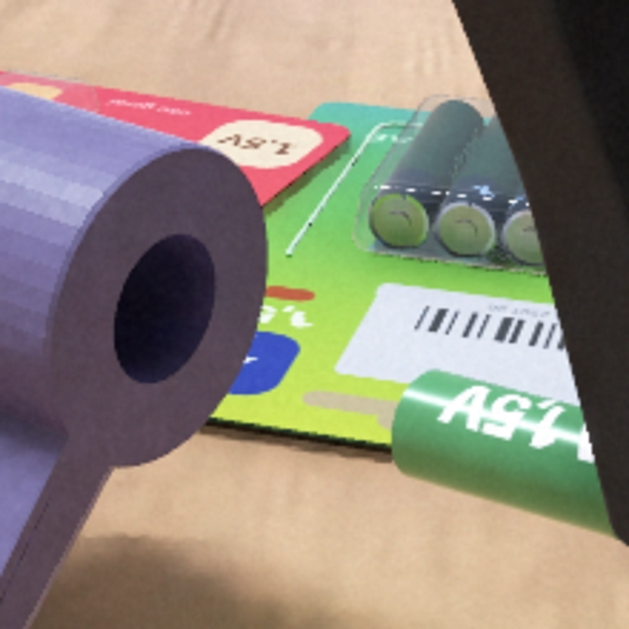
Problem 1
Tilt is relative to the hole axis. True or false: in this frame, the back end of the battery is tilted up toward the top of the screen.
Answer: True

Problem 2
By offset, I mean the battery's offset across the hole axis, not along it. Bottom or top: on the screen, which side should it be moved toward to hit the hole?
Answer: top

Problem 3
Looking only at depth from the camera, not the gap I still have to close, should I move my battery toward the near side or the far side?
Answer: Toward the far side.
